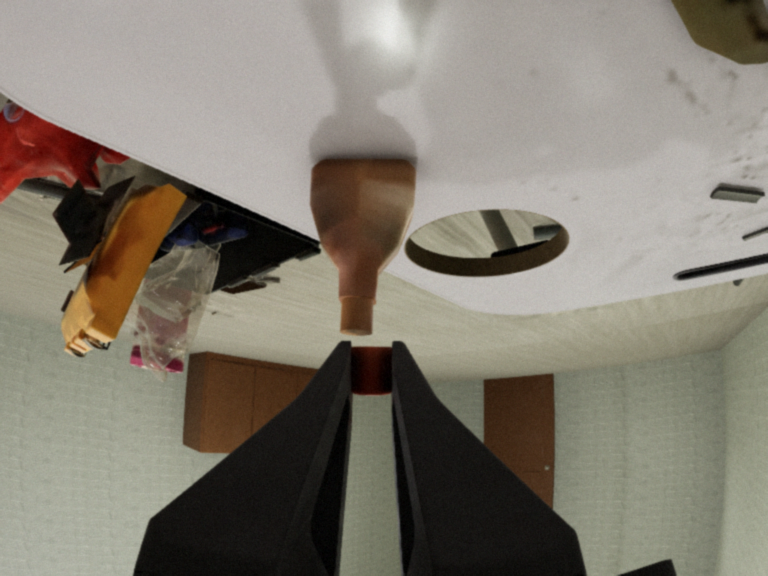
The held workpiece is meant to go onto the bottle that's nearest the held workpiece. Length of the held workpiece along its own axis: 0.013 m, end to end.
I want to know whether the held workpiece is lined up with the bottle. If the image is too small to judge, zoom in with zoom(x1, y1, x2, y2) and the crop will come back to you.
zoom(320, 310, 420, 410)
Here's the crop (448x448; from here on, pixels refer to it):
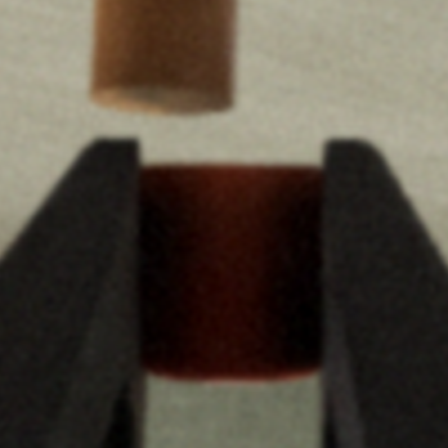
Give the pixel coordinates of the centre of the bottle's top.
[162, 101]
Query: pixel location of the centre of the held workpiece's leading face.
[232, 164]
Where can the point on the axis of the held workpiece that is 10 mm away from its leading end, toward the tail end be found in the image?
[231, 322]
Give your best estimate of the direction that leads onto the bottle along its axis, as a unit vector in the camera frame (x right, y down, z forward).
[0.02, -0.95, 0.30]
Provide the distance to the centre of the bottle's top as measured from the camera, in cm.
11.3 cm
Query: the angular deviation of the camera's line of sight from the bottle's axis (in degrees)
79 deg
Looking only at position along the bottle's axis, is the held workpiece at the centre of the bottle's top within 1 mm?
no
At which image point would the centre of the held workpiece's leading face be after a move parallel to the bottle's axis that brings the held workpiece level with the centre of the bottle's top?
[234, 104]
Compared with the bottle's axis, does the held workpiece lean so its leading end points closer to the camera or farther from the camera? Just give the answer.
closer
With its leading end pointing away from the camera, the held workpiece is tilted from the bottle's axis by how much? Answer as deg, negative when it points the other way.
-8
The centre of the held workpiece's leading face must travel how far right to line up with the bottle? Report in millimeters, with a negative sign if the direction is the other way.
-4.5
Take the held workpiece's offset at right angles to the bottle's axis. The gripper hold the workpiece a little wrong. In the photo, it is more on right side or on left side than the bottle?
Right side
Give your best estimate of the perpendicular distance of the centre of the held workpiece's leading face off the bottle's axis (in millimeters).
4.5 mm
